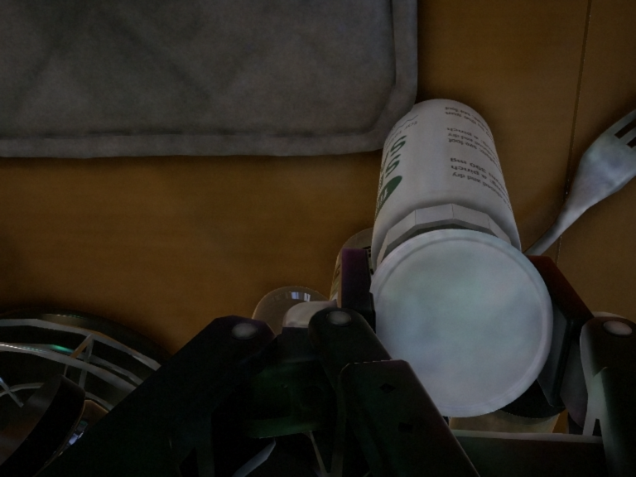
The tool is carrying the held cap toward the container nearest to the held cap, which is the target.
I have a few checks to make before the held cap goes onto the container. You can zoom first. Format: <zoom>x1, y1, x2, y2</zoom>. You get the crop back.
<zoom>270, 180, 540, 450</zoom>
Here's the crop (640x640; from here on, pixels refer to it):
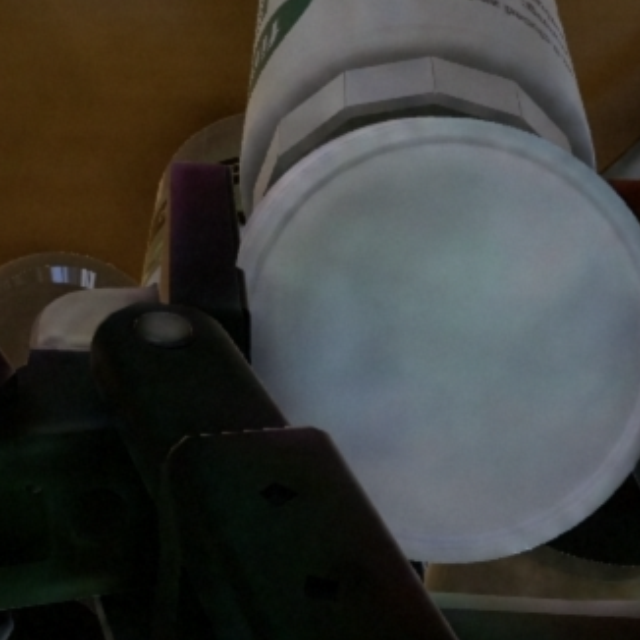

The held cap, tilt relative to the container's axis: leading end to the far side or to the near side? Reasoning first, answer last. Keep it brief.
Leading end at [428, 324]
10 mm back along its center line: [446, 338]
If it were straight, that would be at [433, 387]
The difference has a component of 39.4 px to the near side
At about 8.47 px/mm, that's 39.4 / 8.47 = 4.7 mm
Its tail end leans asin(4.7 / 10) = 28° that way, so its leading end points to the far side
Final answer: far side

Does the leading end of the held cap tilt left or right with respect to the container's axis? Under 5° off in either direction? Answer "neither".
left

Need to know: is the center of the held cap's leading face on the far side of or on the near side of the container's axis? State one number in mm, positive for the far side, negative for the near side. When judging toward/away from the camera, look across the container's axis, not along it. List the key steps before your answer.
Leading end at [428, 324], container at [418, 237]
Gap along the axis ≈ 15.5 mm
Pushed straight on, it lands at [420, 238]
Its miss has a component of 1.5 px to the far side
Scale that way ≈ 7.69 px/mm
Offset = 1.5 / 7.69 = 0.2 mm
Final answer: 0.2

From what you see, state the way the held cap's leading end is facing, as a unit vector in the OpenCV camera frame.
[0.03, -0.02, 1.00]

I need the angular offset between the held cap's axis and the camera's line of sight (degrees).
12°

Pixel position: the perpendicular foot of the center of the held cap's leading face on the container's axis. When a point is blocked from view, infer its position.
[426, 322]
